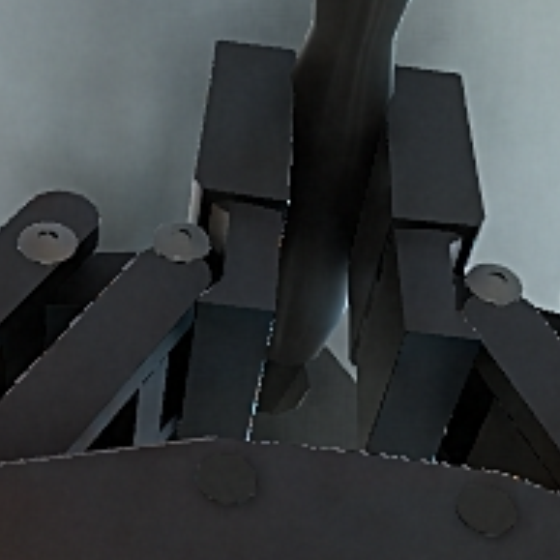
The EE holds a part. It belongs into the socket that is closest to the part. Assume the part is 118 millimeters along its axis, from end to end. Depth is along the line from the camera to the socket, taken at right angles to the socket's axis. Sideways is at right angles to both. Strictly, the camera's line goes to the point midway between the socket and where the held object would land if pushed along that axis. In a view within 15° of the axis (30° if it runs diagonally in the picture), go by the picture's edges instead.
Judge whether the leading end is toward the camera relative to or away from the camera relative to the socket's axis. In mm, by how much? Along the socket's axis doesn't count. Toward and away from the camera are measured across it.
away, 4.6 mm
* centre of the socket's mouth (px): (253, 365)
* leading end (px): (284, 345)
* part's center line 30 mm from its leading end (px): (336, 107)
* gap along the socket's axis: 0.7 mm
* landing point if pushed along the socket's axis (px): (281, 349)
